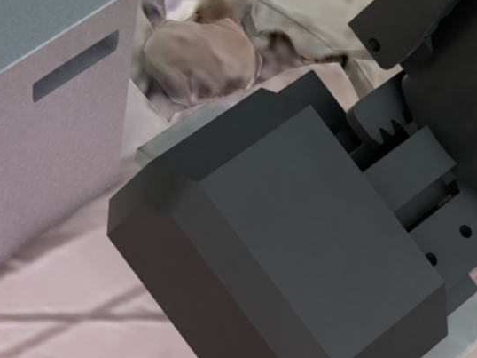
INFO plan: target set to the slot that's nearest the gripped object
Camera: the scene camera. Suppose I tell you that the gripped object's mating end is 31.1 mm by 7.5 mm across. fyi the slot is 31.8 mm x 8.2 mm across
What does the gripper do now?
Twist the gripped object 3° counterclockwise, as seen from its tail end. Move the gripped object 2.9 mm toward the bottom of the picture and 1.6 mm to the near side. Then guide it straight in.
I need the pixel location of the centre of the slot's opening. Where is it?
(76,65)
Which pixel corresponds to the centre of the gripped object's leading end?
(174,129)
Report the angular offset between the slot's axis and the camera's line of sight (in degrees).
62
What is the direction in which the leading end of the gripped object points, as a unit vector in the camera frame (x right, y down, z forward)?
[-0.72, -0.56, 0.40]
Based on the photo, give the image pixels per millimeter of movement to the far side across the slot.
1.8
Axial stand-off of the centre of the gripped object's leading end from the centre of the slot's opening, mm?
33.5 mm
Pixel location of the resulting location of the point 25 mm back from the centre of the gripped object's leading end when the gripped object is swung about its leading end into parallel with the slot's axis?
(245,184)
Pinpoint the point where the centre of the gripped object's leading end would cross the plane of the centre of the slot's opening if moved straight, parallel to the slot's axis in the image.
(85,59)
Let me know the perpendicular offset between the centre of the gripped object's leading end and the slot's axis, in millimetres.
3.3
